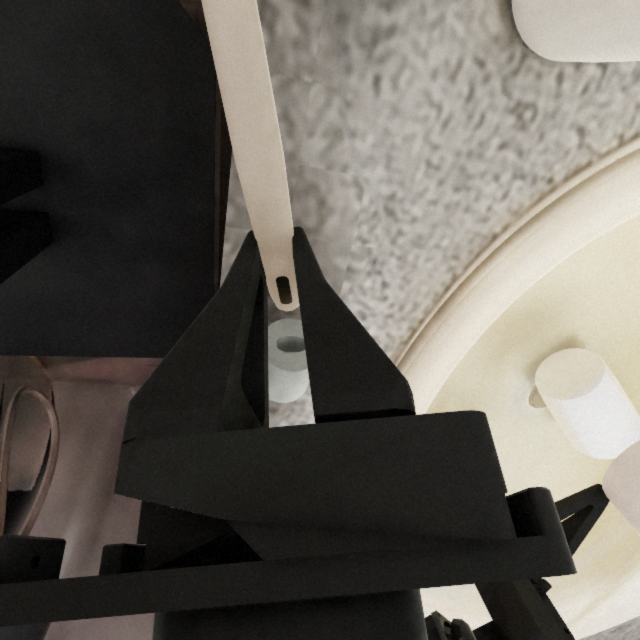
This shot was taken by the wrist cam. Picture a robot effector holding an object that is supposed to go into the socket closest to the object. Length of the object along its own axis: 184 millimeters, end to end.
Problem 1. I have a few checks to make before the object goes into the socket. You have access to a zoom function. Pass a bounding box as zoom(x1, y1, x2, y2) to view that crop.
zoom(200, 230, 370, 400)
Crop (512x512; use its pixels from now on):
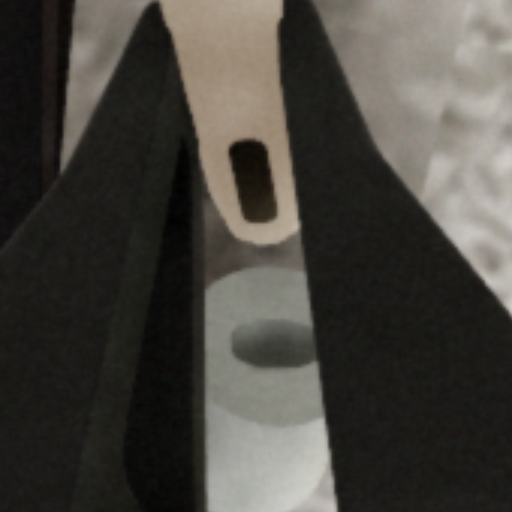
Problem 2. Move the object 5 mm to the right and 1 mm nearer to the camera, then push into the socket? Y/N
No. Tilt the object's tail end 13 degrees to the right and 4 degrees further from the camera, pivoting on its leading end. Then make that move, and guide it straight in.
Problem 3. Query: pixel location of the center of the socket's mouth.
[276, 343]
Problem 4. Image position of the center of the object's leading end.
[267, 234]
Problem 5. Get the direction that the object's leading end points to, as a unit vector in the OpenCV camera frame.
[0.04, 0.51, 0.86]
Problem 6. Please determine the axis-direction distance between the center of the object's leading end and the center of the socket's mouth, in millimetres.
25
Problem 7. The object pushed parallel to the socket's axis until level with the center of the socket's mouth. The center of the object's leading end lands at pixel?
[245, 327]
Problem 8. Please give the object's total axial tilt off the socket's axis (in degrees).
14
